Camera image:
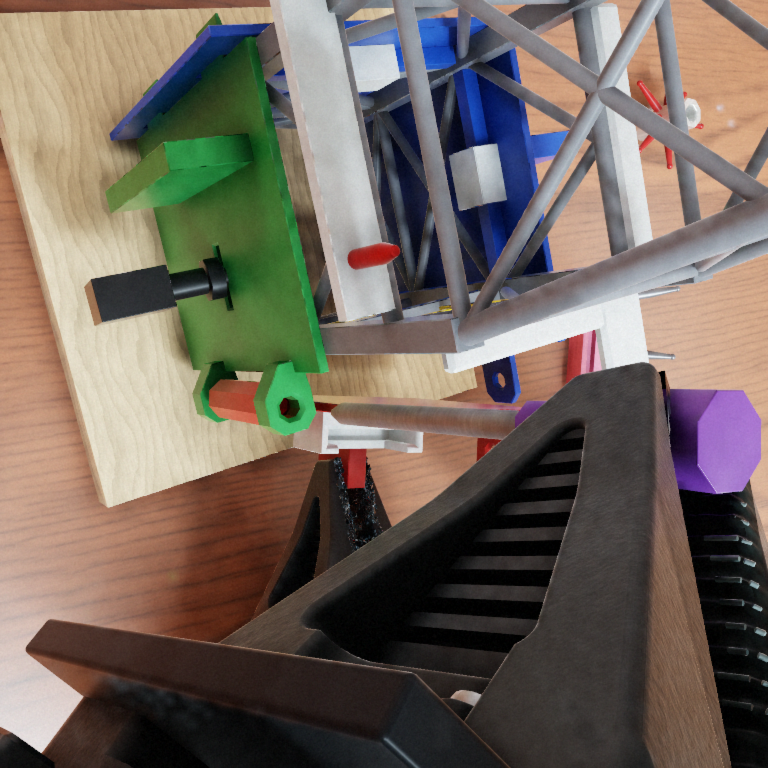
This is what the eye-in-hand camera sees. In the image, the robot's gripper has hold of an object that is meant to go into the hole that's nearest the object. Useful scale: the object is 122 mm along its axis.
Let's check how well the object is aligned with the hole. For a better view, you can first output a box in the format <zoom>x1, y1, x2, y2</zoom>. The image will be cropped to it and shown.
<zoom>220, 290, 410, 480</zoom>
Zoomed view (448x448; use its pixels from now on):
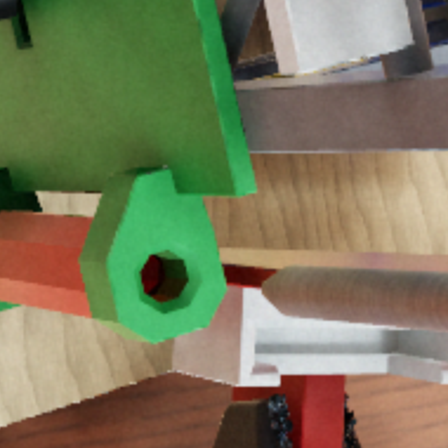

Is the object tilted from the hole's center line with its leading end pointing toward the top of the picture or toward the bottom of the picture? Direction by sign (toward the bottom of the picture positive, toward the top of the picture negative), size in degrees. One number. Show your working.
Leading end at (268, 289)
30 mm back along its center line: (406, 299)
If it were straight, that would be at (403, 305)
The difference has a component of 7.0 px toward the top of the picture
At about 9.72 px/mm, that's 7.0 / 9.72 = 0.7 mm
Its tail end leans asin(0.7 / 30) = 1° that way, so its leading end points toward the bottom of the picture
=> +1

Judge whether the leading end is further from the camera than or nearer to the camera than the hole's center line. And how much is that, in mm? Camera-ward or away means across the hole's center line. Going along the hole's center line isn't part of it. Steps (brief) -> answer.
Leading end at (268, 289), hole at (168, 276)
Gap along the axis ≈ 31.6 mm
Pushed straight in, it lands at (157, 275)
Its miss has a component of 11.0 px nearer to the camera
Scale that way ≈ 7.0 px/mm
Offset = 11.0 / 7.0 = 1.6 mm
=> 1.6 mm nearer

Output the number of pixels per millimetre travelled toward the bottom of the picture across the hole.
7.6

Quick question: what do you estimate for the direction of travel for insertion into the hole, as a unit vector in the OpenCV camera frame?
[-0.51, -0.03, 0.86]

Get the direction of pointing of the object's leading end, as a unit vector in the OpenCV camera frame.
[-0.53, 0.00, 0.85]
